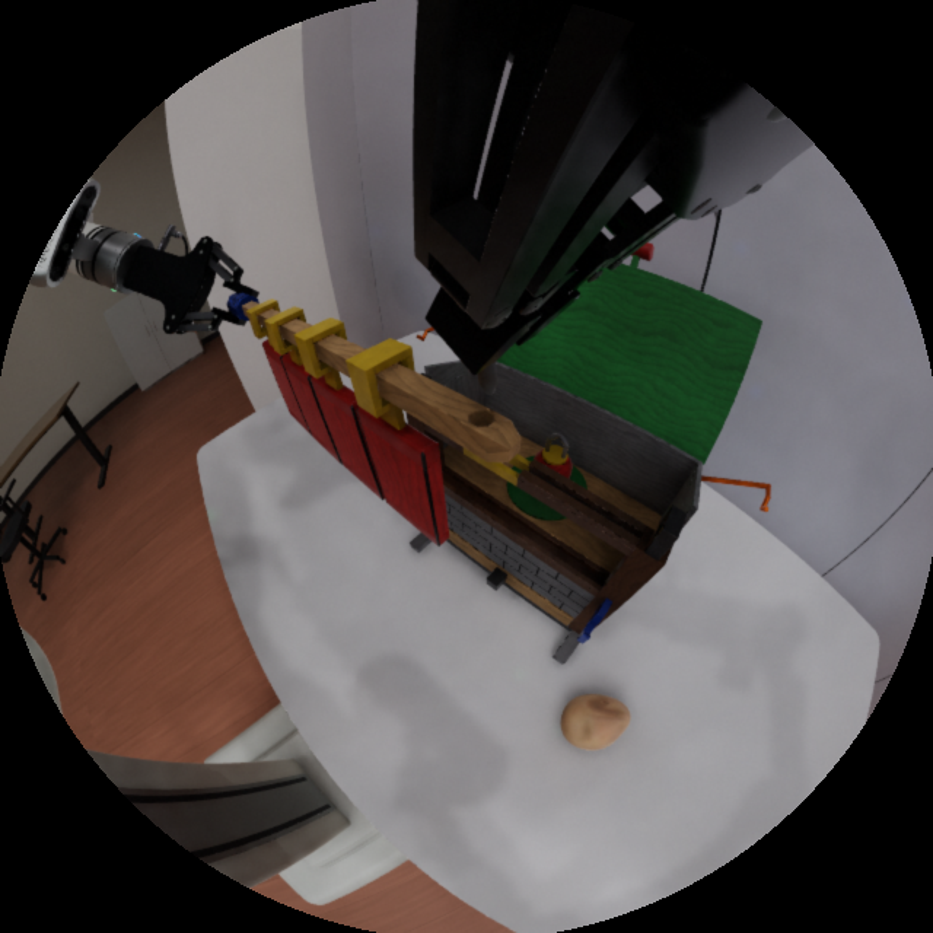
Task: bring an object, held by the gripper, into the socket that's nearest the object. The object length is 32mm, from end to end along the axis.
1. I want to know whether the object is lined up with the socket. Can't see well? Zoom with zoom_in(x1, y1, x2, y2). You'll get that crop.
zoom_in(430, 310, 580, 460)
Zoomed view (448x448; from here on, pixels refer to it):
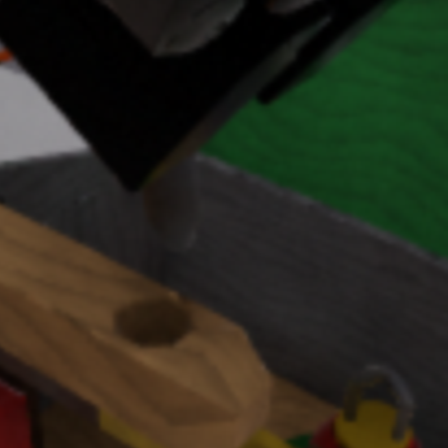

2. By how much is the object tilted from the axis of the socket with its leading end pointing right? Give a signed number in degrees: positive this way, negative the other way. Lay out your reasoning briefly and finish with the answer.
Leading end at (179, 247)
10 mm back along its center line: (164, 150)
If it were straight, that would be at (180, 152)
The difference has a component of 16.2 px left
At about 11.77 px/mm, that's 16.2 / 11.77 = 1.4 mm
Its top leans asin(1.4 / 10) = 8° that way, so its leading end points right
Final answer: 8

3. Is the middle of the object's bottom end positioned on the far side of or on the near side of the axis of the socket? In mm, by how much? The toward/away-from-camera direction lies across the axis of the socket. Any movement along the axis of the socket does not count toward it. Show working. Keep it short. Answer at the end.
Leading end at (179, 247), socket at (152, 321)
Gap along the axis ≈ 1.3 mm
Pushed straight in, it lands at (179, 259)
Its miss has a component of 62.4 px to the far side
Scale that way ≈ 6.87 px/mm
Offset = 62.4 / 6.87 = 9.1 mm
Final answer: Far side, 9.1 mm

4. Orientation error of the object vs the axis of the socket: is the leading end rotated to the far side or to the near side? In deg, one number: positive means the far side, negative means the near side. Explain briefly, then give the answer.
Leading end at (179, 247)
10 mm back along its center line: (164, 150)
If it were straight, that would be at (180, 152)
The difference has a component of 3.3 px to the far side
At about 5.69 px/mm, that's 3.3 / 5.69 = 0.6 mm
Its top leans asin(0.6 / 10) = 3° that way, so its leading end points to the near side
Final answer: -3

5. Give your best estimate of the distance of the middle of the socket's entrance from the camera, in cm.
8.3 cm

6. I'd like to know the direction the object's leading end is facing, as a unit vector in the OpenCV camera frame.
[0.17, 0.71, 0.69]

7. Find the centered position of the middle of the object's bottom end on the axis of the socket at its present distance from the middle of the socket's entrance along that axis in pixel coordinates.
(152, 309)
